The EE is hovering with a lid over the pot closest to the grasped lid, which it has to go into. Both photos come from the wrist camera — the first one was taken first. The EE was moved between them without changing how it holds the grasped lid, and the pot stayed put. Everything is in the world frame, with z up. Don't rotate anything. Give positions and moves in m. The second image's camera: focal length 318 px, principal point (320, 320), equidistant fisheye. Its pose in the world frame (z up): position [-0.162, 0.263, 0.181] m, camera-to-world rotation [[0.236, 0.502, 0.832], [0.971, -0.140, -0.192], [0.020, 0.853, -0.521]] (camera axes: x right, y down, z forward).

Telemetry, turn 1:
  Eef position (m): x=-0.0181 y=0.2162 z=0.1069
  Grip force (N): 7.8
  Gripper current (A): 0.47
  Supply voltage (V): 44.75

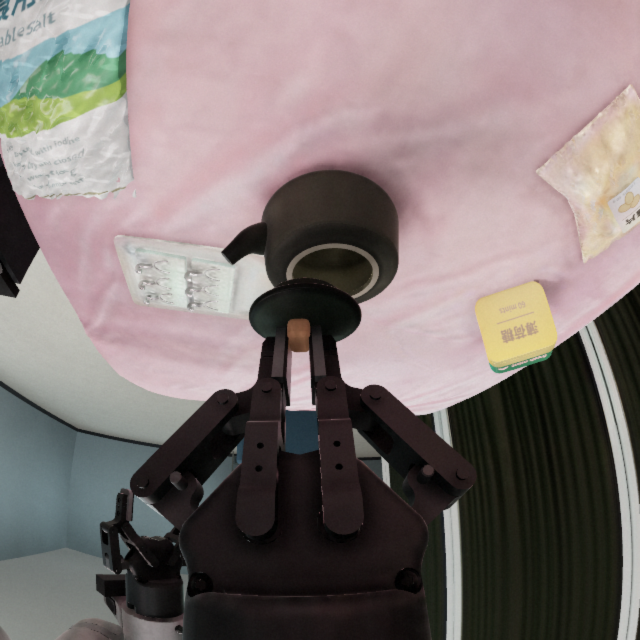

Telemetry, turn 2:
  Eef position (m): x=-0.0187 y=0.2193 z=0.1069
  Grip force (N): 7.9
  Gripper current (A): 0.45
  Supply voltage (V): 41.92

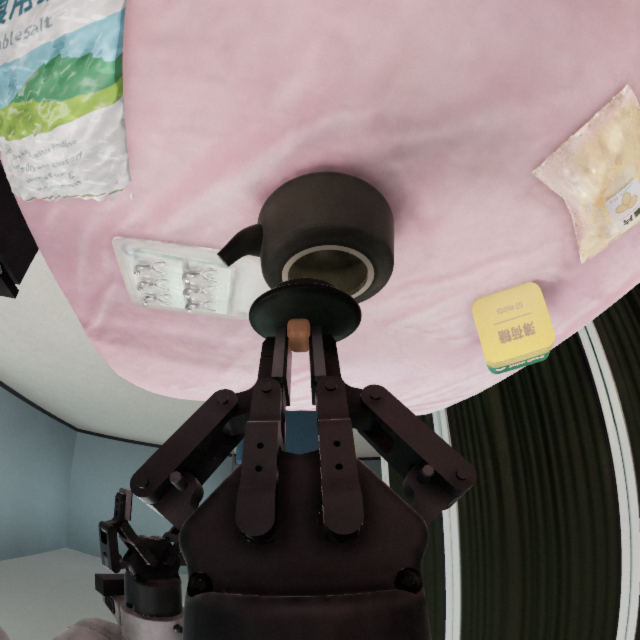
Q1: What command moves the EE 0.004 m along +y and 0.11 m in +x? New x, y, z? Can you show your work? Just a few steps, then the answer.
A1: Now at x=-0.0187 y=0.2193 z=0.1069
Move by x=0.1100 y=0.0040 z=0.0000
x: -0.0187 + 0.1100 = 0.0913
y: 0.2193 + 0.0040 = 0.2233
z: 0.1069 + 0.0000 = 0.1069
Answer: x=0.0913 y=0.2233 z=0.1069
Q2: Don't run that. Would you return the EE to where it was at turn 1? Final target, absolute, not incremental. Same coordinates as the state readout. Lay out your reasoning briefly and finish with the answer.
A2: Now at x=-0.0187 y=0.2193 z=0.1069
Move by x=0.0006 y=-0.0031 z=0.0000
x: -0.0187 + 0.0006 = -0.0181
y: 0.2193 - 0.0031 = 0.2162
z: 0.1069 + 0.0000 = 0.1069
Answer: x=-0.0181 y=0.2162 z=0.1069
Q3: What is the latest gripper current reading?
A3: 0.45 A
